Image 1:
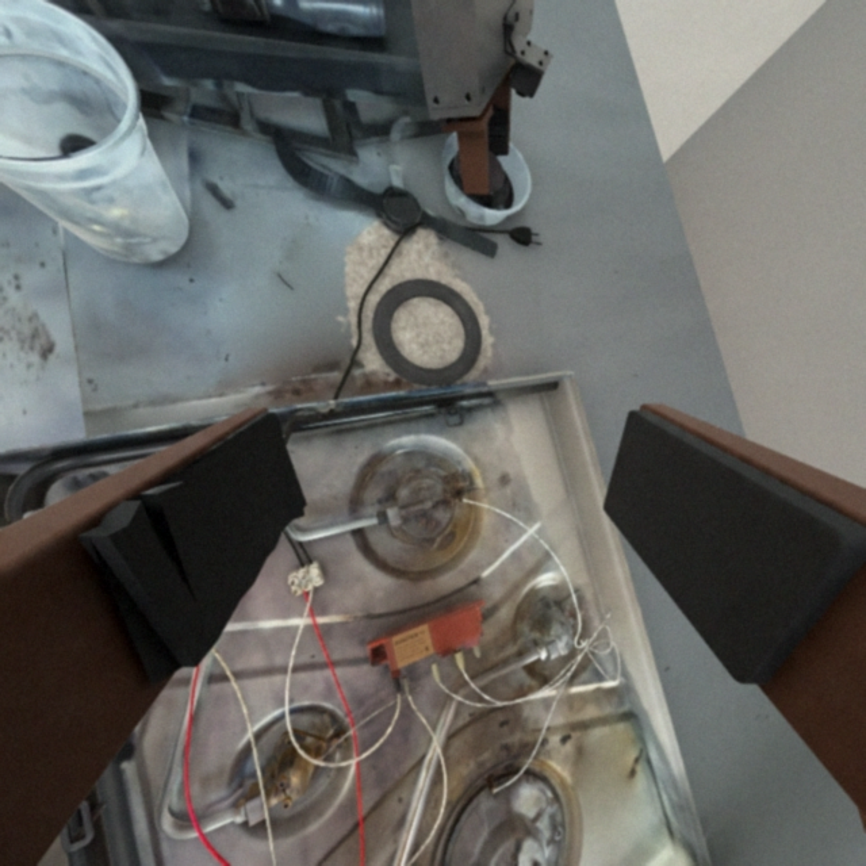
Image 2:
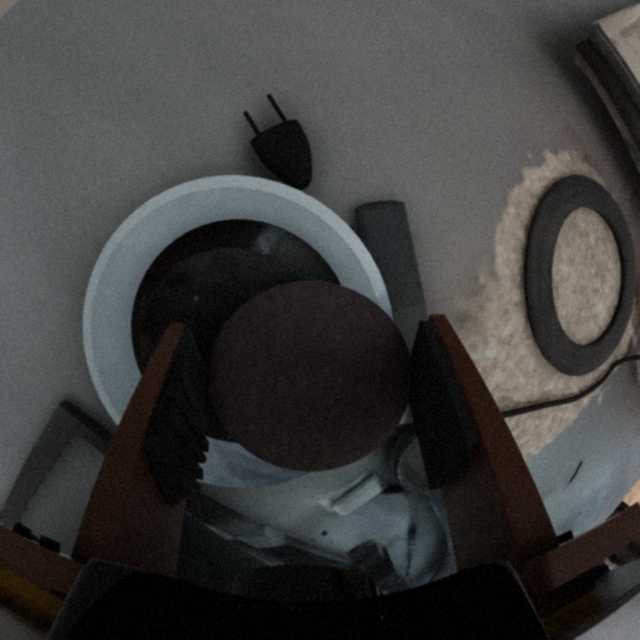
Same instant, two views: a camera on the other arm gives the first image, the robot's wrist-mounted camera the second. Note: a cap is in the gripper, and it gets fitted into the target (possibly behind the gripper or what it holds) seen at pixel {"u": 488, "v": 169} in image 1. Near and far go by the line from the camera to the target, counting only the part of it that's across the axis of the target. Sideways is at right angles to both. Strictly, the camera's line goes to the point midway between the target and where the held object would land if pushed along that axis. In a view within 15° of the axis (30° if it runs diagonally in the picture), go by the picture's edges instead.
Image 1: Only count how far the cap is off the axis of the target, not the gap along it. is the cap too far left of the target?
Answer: yes
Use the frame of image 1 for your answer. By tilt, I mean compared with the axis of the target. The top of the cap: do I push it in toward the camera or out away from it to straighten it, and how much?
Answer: In toward the camera, 3.8 degrees
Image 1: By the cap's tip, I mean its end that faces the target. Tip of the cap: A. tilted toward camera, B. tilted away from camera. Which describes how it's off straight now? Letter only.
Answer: A
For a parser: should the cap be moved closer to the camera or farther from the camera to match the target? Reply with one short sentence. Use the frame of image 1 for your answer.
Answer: It should be moved farther from the camera.
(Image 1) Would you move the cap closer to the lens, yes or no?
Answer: No
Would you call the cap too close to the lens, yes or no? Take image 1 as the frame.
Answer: Yes
